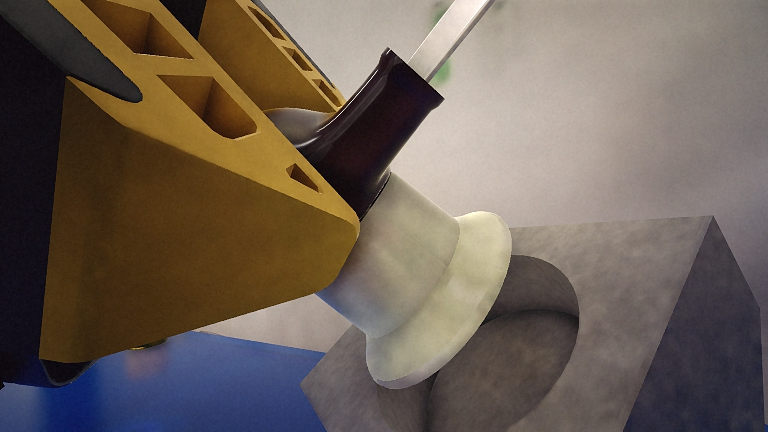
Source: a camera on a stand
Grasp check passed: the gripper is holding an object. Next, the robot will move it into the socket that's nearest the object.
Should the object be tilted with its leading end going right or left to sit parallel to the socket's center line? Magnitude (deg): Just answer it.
left, 12°
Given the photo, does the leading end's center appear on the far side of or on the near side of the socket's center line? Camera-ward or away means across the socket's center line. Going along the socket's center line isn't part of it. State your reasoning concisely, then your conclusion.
Leading end at (434, 293), socket at (463, 331)
Gap along the axis ≈ 6.4 mm
Pushed straight in, it lands at (449, 311)
Its miss has a component of 24.7 px to the far side
Scale that way ≈ 2.53 px/mm
Offset = 24.7 / 2.53 = 9.8 mm
=> far side
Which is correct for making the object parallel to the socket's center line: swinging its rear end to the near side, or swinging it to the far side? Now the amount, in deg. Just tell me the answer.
near side, 4°
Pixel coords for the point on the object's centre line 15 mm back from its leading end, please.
(388, 257)
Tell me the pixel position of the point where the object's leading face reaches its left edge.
(373, 370)
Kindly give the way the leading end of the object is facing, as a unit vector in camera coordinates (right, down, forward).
[0.77, 0.62, 0.17]
